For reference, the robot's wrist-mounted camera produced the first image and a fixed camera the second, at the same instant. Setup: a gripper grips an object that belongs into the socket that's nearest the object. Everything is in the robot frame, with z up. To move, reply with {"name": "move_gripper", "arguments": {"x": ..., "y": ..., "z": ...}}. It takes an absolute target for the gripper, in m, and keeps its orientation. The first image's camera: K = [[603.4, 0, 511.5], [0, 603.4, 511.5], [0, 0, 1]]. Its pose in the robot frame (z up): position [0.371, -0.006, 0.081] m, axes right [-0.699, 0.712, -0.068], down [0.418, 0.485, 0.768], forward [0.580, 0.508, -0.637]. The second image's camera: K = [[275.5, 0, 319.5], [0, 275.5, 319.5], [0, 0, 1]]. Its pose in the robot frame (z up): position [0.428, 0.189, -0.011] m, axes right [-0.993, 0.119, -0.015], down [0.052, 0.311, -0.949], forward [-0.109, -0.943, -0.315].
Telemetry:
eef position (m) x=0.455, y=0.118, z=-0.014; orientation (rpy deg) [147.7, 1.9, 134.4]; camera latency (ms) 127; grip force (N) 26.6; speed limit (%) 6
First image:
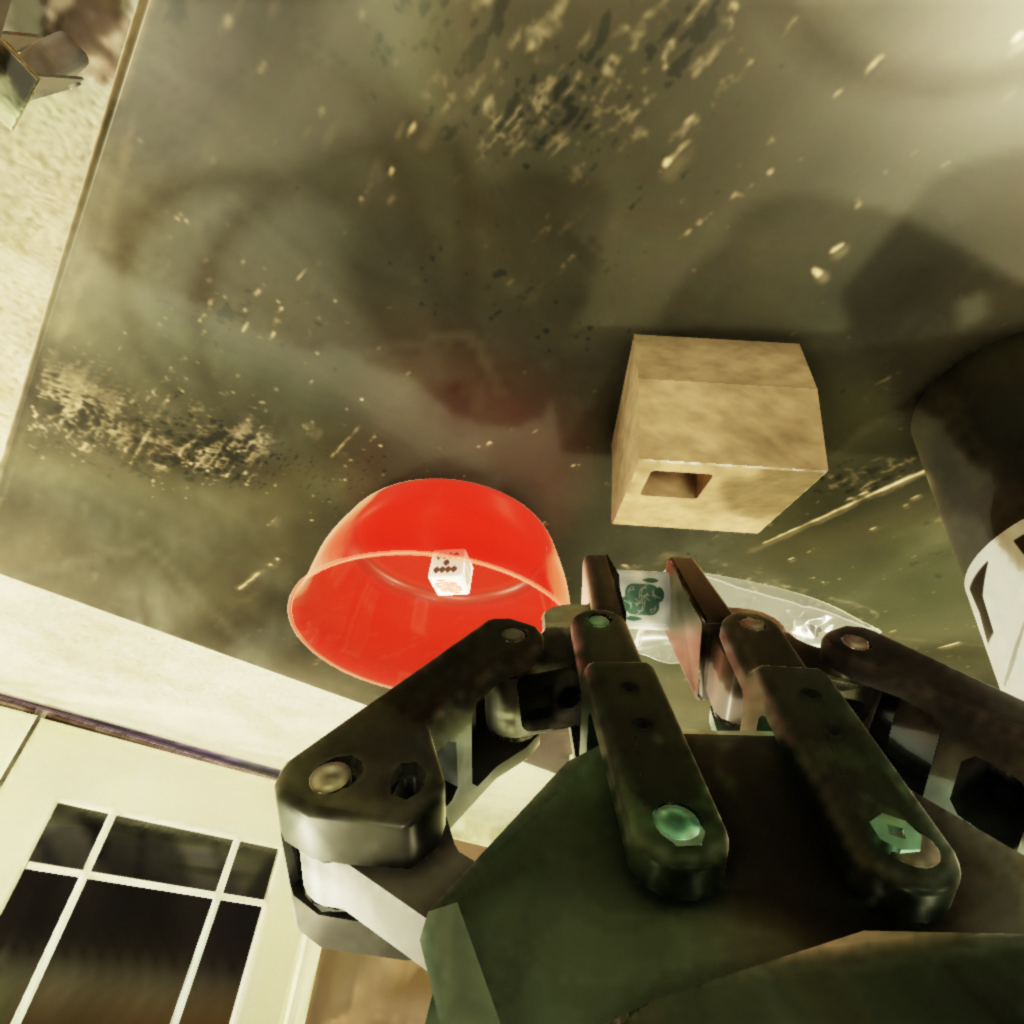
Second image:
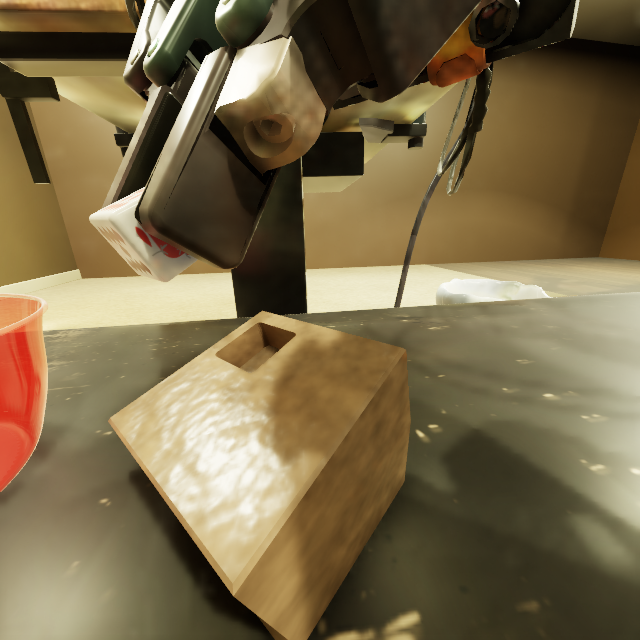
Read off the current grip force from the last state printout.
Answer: 26.6 N
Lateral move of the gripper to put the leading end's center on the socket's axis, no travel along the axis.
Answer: {"name": "move_gripper", "arguments": {"x": 0.445, "y": 0.123, "z": -0.013}}
